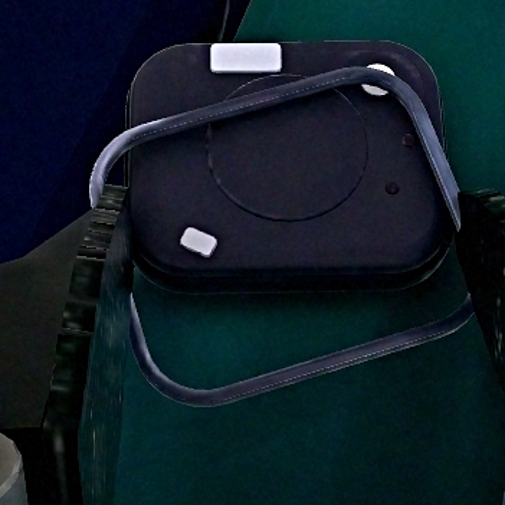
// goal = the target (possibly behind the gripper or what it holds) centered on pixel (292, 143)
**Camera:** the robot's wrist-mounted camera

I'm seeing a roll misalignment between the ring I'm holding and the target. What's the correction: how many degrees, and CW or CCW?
18.6° CW

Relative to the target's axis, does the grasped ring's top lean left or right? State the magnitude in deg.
Right, 0.3 degrees

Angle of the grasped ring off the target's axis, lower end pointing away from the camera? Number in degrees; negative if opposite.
1.4

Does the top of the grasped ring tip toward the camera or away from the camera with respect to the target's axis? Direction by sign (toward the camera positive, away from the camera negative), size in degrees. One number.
1.4

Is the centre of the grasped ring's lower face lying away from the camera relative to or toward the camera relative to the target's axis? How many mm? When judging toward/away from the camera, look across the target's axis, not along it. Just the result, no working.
Toward, 12.3 mm

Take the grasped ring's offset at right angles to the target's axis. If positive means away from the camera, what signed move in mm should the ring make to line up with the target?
+12.3 mm

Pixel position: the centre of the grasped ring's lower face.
x=284, y=230

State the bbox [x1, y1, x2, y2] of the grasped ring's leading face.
[91, 75, 485, 405]

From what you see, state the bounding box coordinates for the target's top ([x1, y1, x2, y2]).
[140, 38, 446, 257]

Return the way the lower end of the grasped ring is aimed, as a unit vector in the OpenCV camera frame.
[0.01, 0.36, 0.93]

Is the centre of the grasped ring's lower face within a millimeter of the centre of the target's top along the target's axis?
Yes

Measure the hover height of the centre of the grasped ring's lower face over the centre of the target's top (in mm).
0.6 mm

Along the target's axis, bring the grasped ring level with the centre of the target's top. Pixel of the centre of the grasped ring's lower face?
x=284, y=232

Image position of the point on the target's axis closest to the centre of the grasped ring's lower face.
x=293, y=141
